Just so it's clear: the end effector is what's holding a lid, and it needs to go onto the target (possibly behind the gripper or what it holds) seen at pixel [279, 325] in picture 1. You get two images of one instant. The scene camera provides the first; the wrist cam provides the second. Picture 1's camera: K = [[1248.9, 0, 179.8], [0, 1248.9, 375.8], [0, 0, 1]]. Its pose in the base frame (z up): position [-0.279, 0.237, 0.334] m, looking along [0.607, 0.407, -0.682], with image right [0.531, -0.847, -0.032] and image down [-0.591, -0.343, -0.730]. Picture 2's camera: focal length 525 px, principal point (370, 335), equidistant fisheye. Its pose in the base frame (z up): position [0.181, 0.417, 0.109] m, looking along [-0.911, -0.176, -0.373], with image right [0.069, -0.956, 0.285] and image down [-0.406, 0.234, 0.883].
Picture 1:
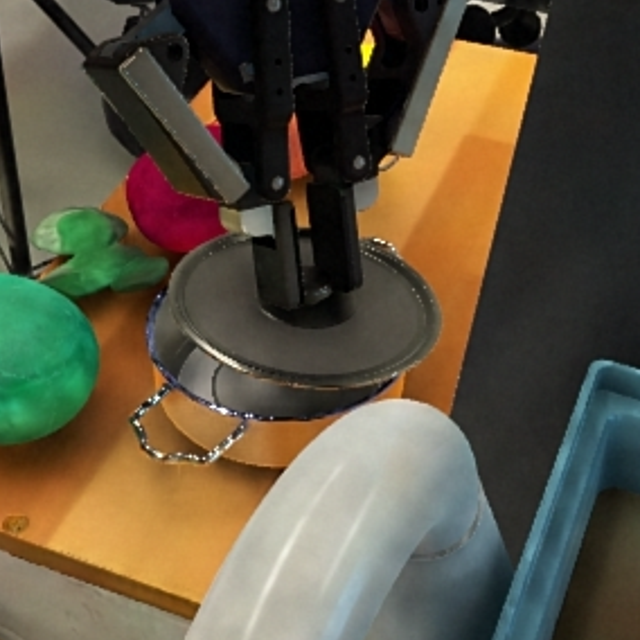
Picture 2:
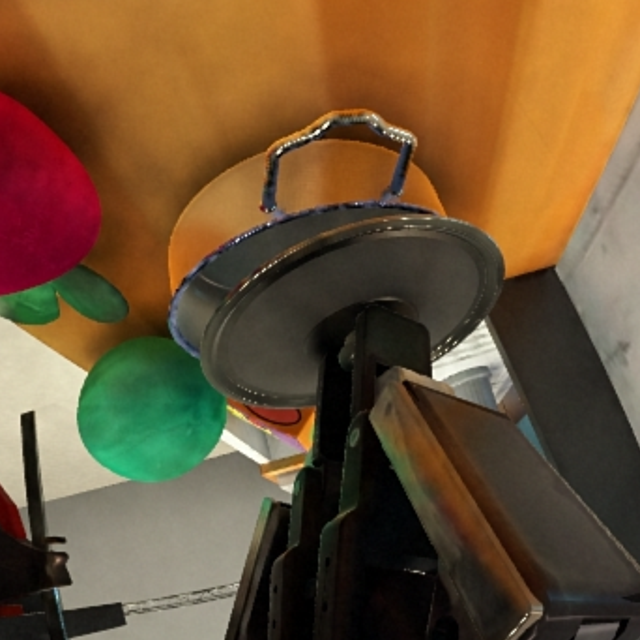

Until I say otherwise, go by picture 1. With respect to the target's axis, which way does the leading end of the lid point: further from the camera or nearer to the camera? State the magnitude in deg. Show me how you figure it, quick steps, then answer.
Leading end at (303, 305)
10 mm back along its center line: (307, 282)
If it were straight, that would be at (304, 283)
The difference has a component of 1.4 px further from the camera
At about 1.77 px/mm, that's 1.4 / 1.77 = 0.8 mm
Its tail end leans asin(0.8 / 10) = 5° that way, so its leading end points nearer to the camera
Answer: nearer, 5°

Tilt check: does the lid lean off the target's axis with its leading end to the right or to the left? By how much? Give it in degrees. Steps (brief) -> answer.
Leading end at (303, 305)
10 mm back along its center line: (307, 282)
If it were straight, that would be at (304, 283)
The difference has a component of 2.5 px to the right
At about 2.83 px/mm, that's 2.5 / 2.83 = 0.9 mm
Its tail end leans asin(0.9 / 10) = 5° that way, so its leading end points to the left
Answer: left, 5°

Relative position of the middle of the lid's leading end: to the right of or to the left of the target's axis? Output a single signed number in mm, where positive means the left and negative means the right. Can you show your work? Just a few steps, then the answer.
Leading end at (303, 305), target at (279, 325)
Gap along the axis ≈ 11.5 mm
Pushed straight on, it lands at (302, 329)
Its miss has a component of 23.2 px to the right
Scale that way ≈ 2.73 px/mm
Offset = 23.2 / 2.73 = 8.5 mm
Answer: -8.5

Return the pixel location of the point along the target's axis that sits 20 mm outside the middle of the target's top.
(281, 283)

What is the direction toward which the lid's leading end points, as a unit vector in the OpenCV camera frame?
[-0.06, 0.78, 0.63]

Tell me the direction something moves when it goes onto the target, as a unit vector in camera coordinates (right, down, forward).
[0.03, 0.73, 0.68]

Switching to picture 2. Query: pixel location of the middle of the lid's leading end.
(357, 326)

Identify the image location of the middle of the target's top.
(323, 304)

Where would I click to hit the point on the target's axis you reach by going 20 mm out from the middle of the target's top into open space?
(339, 360)

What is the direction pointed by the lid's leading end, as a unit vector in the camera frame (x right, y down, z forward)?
[-0.33, -0.82, 0.46]

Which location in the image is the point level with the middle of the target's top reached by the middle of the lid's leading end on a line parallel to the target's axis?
(347, 294)

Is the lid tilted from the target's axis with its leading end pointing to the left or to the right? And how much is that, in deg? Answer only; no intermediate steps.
left, 3°
